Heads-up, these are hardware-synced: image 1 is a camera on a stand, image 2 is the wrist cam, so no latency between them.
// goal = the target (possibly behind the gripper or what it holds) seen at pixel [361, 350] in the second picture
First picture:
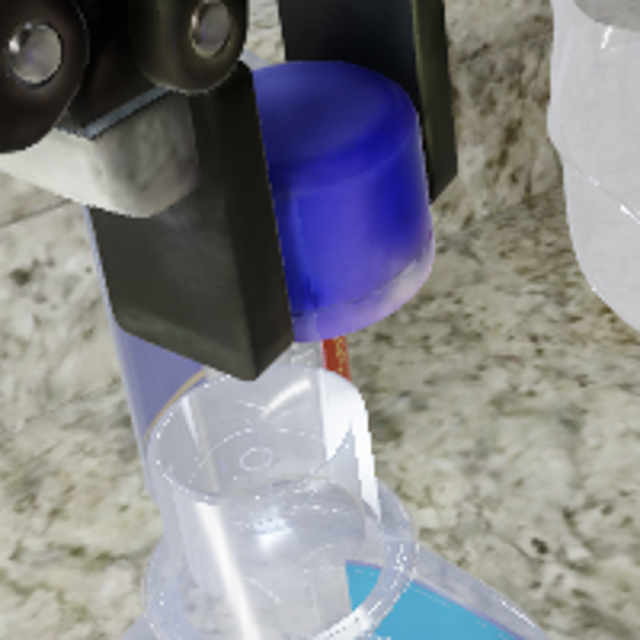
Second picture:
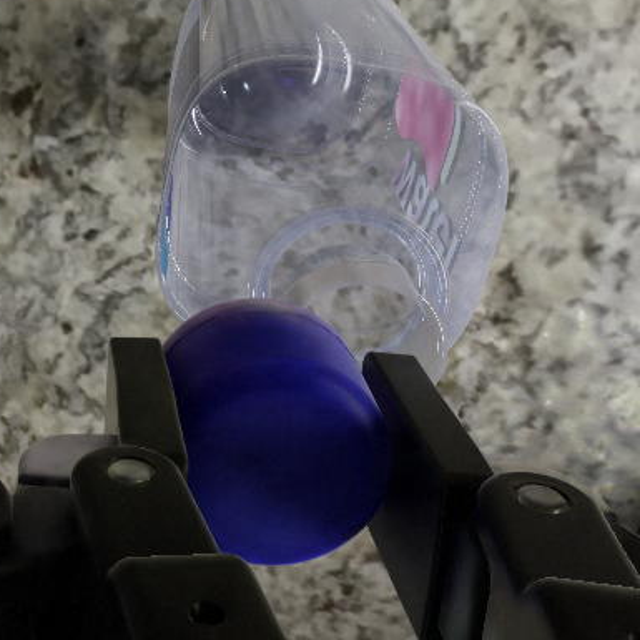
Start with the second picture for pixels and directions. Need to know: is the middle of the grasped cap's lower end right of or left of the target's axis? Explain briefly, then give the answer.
Leading end at [252, 395], target at [361, 350]
Gap along the axis ≈ 12.3 mm
Pushed straight on, it lands at [247, 355]
Its miss has a component of 112.4 px left
Scale that way ≈ 6.65 px/mm
Offset = 112.4 / 6.65 = 16.9 mm
Final answer: Left
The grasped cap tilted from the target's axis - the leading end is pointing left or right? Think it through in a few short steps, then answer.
Leading end at [252, 395]
20 mm back along its center line: [275, 467]
If it were straight, that would be at [260, 475]
The difference has a component of 16.5 px right
At about 7.87 px/mm, that's 16.5 / 7.87 = 2.1 mm
Its tail end leans asin(2.1 / 20) = 6° that way, so its leading end points left
Final answer: Left
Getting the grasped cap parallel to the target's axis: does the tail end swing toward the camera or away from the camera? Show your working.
If it were straight, the grasped cap would be seen about 30° from end-on
It's seen about 28° from end-on
Its tail end leans 30 - 28 = 2° toward the camera, so its leading end points away from the camera
Final answer: Away
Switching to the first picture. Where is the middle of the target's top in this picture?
[257, 427]
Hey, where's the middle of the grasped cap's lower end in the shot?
[312, 260]
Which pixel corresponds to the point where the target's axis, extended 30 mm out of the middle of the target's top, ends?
[214, 199]
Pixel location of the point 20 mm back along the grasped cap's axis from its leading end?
[289, 123]
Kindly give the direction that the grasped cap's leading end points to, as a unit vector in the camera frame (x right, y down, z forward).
[0.08, 0.88, 0.47]
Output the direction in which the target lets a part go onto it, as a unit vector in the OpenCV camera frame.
[0.09, 0.92, 0.37]
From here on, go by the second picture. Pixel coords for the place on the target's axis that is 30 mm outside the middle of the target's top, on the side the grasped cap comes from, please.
[394, 461]
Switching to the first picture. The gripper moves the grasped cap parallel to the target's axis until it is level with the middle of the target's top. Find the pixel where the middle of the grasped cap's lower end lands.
[325, 343]
